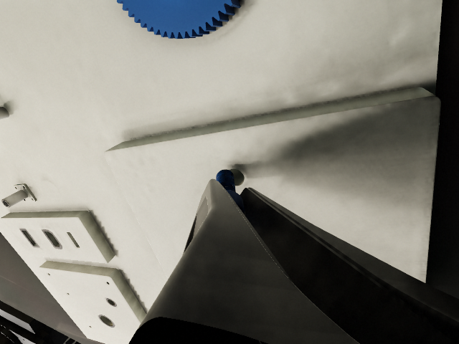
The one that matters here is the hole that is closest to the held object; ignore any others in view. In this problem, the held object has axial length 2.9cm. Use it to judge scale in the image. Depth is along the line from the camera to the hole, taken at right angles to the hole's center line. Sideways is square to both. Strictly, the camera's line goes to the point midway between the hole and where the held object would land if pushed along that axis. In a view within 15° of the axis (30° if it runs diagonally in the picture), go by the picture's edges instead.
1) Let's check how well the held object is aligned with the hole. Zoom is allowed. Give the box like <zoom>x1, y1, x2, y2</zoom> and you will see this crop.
<zoom>160, 130, 260, 230</zoom>
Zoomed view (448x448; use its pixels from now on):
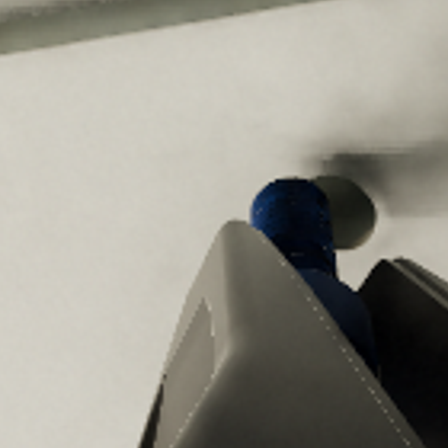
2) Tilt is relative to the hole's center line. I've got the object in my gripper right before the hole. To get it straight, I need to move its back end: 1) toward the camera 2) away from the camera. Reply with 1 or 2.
2
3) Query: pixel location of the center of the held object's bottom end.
[289, 209]
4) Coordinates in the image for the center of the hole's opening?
[334, 213]
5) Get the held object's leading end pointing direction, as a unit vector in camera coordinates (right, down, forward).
[-0.05, -0.48, 0.87]
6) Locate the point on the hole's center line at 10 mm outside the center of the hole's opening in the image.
[302, 264]
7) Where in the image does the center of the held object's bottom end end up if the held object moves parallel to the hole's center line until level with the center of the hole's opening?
[301, 192]
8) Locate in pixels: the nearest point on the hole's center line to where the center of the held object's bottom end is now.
[323, 231]
